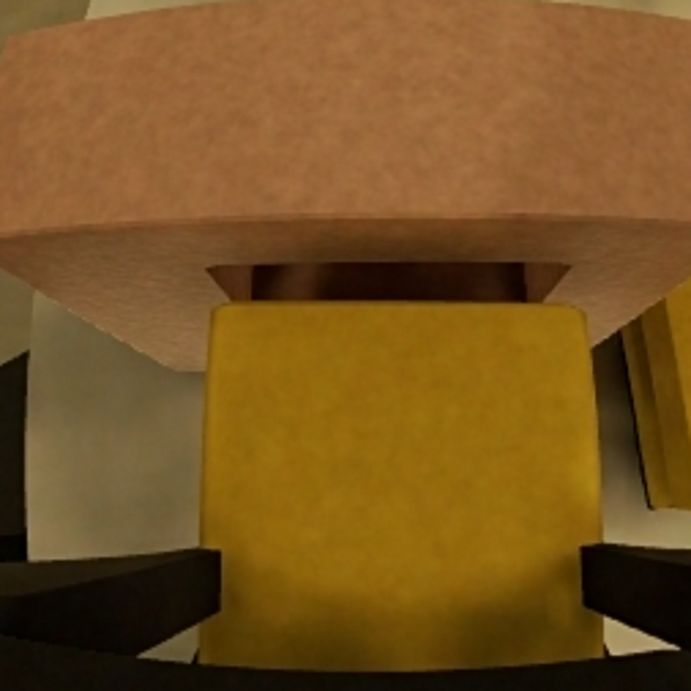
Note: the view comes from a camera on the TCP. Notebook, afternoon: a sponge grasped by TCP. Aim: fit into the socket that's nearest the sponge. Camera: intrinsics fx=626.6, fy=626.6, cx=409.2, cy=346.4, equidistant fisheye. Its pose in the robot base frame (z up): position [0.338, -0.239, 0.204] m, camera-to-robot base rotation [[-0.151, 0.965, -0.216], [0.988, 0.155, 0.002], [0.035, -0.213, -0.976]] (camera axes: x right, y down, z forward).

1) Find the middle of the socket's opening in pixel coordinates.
x=388, y=297
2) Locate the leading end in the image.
x=397, y=333
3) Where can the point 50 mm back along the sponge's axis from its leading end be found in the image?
x=399, y=596
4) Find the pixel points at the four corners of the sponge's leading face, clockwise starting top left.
x=212, y=297, x=584, y=297, x=534, y=359, x=258, y=360
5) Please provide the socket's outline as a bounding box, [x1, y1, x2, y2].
[201, 263, 575, 324]
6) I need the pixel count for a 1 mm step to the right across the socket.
5.0
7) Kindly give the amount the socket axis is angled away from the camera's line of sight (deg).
73 degrees
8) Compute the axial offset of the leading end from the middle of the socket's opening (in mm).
7.8 mm
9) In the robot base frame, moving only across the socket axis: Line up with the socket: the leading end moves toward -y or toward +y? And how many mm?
-y, 1.7 mm
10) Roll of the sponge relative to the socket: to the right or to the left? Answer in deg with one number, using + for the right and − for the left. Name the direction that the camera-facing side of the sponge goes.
0
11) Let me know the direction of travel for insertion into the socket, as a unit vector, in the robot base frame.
[-0.99, -0.17, 0.00]
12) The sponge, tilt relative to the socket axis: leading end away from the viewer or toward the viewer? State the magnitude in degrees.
Away, 4 degrees
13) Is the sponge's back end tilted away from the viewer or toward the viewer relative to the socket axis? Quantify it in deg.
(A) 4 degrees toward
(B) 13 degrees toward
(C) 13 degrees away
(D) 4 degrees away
A
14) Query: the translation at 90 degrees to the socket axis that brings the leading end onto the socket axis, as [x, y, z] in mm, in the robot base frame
[0.3, -1.7, -1.7]
